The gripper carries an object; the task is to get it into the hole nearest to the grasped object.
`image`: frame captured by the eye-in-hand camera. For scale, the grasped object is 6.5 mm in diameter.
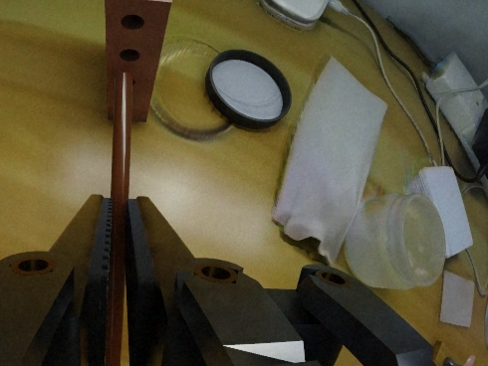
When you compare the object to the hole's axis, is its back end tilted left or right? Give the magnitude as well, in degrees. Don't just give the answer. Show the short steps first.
Leading end at (123, 74)
50 mm back along its center line: (119, 202)
If it were straight, that would be at (117, 198)
The difference has a component of 2.2 px right
At about 2.96 px/mm, that's 2.2 / 2.96 = 0.7 mm
Its back end leans asin(0.7 / 50) = 1° that way, so its leading end points left
So: right, 1°
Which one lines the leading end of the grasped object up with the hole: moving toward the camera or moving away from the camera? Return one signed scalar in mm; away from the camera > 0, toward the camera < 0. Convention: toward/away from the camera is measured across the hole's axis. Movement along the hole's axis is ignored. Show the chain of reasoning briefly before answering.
Leading end at (123, 74), hole at (129, 55)
Gap along the axis ≈ 8.0 mm
Pushed straight in, it lands at (124, 59)
Its miss has a component of 4.1 px away from the camera
Scale that way ≈ 1.55 px/mm
Offset = 4.1 / 1.55 = 2.6 mm
So: -2.6
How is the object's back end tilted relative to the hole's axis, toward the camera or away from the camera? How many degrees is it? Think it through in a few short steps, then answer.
If it were straight, the object would be seen about 54° from end-on
It's seen about 61° from end-on
Its back end leans 61 - 54 = 7° away from the camera, so its leading end points toward the camera
So: away, 7°
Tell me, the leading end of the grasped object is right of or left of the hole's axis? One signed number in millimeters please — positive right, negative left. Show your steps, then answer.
Leading end at (123, 74), hole at (129, 55)
Gap along the axis ≈ 8.0 mm
Pushed straight in, it lands at (124, 59)
Its miss has a component of 4.9 px left
Scale that way ≈ 2.63 px/mm
Offset = 4.9 / 2.63 = 1.9 mm
So: -1.9
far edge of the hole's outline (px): (129, 61)
